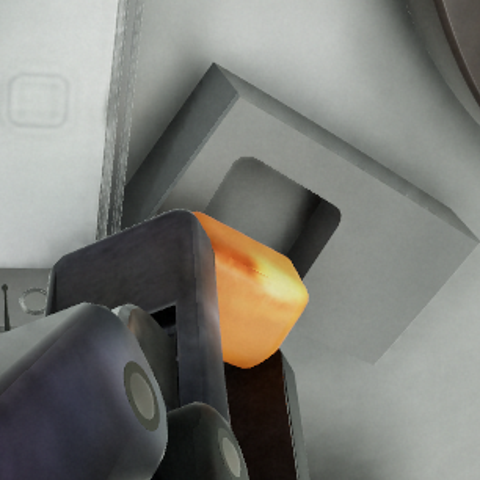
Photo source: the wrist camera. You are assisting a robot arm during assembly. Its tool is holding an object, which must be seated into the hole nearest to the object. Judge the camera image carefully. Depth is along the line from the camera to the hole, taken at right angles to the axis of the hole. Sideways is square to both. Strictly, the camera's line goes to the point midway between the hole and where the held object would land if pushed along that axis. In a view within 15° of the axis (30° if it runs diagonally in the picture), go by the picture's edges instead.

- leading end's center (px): [214, 269]
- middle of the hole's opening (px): [267, 228]
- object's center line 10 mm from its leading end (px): [235, 309]
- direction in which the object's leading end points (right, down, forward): [-0.25, -0.59, 0.77]
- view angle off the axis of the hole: 40 degrees
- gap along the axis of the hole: 4.8 mm
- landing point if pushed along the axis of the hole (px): [205, 251]
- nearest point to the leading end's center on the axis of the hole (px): [278, 245]
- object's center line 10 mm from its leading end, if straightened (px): [235, 309]
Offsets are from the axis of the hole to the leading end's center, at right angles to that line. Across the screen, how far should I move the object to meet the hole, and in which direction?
10.1 mm to the right
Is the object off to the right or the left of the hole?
It's off to the left.
